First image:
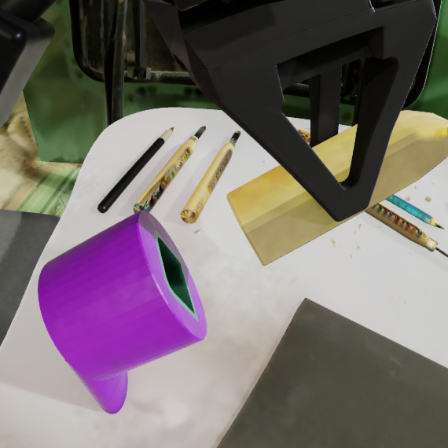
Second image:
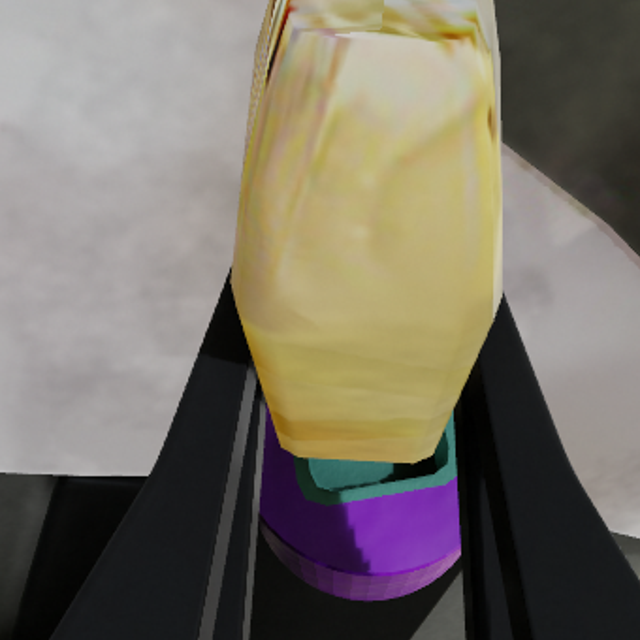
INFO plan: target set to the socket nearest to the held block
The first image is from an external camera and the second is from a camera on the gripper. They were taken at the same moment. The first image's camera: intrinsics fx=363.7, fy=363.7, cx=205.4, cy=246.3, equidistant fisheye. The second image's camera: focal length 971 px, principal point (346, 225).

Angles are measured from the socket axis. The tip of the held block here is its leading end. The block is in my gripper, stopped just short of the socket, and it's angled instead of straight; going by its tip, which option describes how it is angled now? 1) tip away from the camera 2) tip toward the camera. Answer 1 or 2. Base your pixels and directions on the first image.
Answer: 1
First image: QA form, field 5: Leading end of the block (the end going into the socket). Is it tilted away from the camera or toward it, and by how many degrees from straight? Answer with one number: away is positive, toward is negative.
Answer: 2°
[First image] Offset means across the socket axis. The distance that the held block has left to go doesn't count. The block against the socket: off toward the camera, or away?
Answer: away
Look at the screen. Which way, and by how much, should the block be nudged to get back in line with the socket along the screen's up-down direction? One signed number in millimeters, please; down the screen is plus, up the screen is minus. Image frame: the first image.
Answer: +4.6 mm
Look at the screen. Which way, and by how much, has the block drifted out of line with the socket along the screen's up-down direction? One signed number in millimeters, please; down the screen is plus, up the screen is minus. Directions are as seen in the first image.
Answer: -4.6 mm
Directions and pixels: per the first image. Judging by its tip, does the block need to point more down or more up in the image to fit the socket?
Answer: up
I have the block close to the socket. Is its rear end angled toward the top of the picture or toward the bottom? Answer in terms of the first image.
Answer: Top
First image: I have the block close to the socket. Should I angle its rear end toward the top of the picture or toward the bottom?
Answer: Bottom
